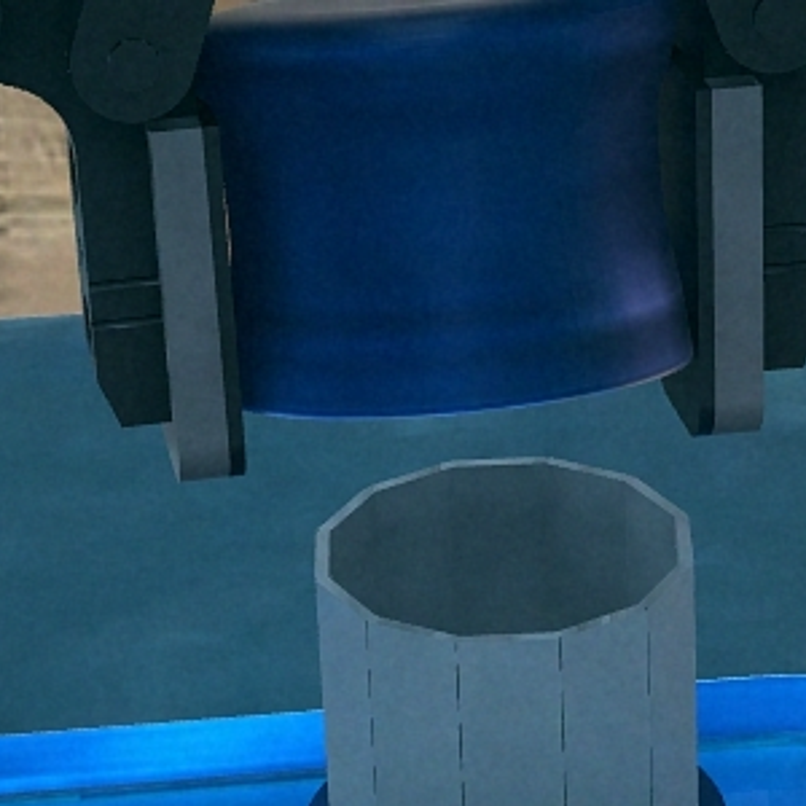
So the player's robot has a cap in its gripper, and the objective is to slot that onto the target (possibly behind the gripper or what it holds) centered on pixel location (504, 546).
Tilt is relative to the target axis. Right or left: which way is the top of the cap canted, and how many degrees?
Left, 3 degrees
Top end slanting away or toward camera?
away
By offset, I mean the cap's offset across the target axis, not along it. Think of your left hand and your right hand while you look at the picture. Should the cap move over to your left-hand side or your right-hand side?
It should move over to the right-hand side.
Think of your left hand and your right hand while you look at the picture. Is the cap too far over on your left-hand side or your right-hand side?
It's too far over on the left-hand side.
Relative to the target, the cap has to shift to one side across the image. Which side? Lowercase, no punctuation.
right
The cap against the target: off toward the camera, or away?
toward the camera
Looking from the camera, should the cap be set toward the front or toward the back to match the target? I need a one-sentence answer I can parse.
It should be set toward the back.
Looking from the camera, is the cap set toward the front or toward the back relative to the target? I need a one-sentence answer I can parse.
It is set toward the front.
